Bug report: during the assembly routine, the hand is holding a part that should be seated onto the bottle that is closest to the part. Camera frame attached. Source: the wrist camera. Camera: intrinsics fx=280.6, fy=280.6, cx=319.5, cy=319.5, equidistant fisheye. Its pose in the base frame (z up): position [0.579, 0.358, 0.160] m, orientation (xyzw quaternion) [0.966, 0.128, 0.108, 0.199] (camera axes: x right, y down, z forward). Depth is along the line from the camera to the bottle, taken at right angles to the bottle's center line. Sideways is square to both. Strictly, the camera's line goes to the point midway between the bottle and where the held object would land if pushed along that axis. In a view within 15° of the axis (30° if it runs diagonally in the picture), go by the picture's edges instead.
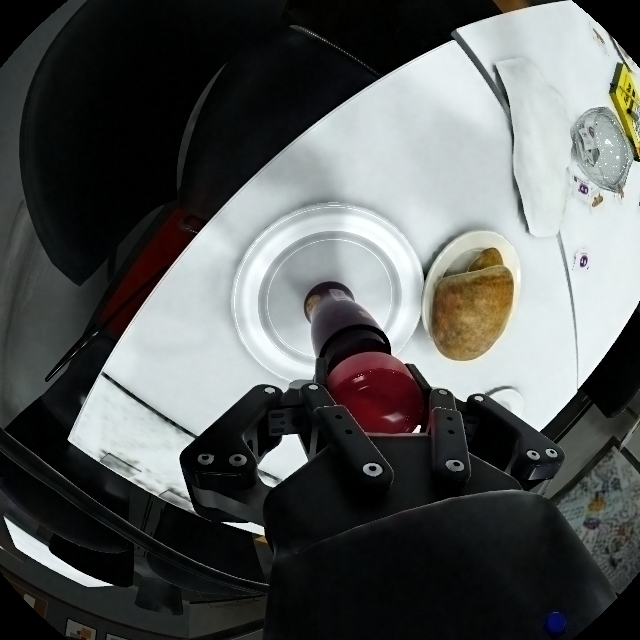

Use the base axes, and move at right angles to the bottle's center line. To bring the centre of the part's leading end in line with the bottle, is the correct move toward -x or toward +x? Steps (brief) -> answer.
Move to the right ≈ 2.1 mm, along [0.74, 0.67, 0.00]
Move away from the viewer ≈ 0.6 mm, along [0.67, -0.74, 0.00]
x: 2.1 × 0.74 + 0.6 × 0.67 = 2.0 mm
Final answer: +x
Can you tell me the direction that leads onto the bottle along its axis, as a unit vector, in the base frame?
[0.00, 0.00, -1.00]
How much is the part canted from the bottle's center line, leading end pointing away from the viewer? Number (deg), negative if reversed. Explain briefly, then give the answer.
Leading end at (369, 393)
20 mm back along its center line: (374, 413)
If it were straight, that would be at (380, 417)
The difference has a component of 5.6 px toward the viewer
At about 1.31 px/mm, that's 5.6 / 1.31 = 4.3 mm
Its rear end leans asin(4.3 / 20) = 12° that way, so its leading end points away from the viewer
Final answer: +12
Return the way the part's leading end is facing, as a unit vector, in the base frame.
[0.21, -0.10, -0.97]
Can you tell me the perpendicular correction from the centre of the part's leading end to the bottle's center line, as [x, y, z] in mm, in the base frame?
[1.9, 1.0, 0.0]
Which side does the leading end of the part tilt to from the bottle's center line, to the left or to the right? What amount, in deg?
right, 5°
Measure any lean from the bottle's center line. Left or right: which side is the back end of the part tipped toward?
Left
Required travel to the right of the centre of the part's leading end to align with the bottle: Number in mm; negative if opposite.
+2.1
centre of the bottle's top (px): (360, 368)
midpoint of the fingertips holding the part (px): (363, 373)
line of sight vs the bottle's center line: 39°
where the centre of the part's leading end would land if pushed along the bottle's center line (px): (357, 369)
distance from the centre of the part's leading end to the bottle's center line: 2.1 mm
